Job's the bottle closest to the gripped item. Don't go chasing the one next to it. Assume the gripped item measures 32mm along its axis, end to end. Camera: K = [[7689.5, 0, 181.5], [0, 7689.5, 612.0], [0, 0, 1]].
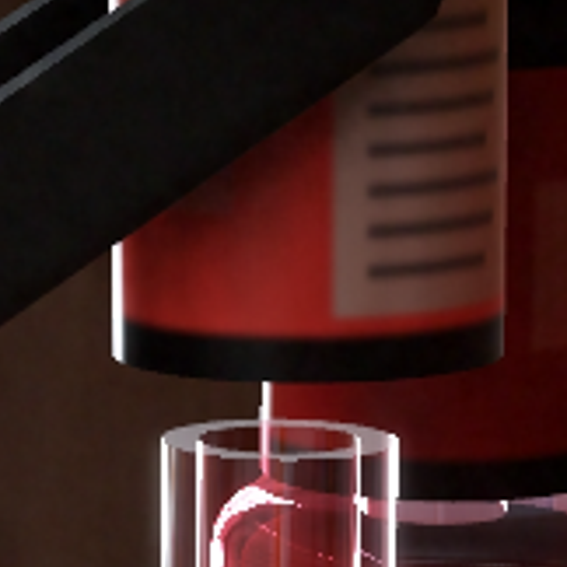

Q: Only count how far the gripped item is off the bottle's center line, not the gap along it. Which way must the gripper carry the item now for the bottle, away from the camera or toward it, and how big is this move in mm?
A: Toward the camera, 3.4 mm.

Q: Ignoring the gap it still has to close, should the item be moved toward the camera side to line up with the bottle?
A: Yes

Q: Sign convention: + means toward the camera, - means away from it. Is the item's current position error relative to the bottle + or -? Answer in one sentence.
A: The error is -.

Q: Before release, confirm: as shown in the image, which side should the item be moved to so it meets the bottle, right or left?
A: Left
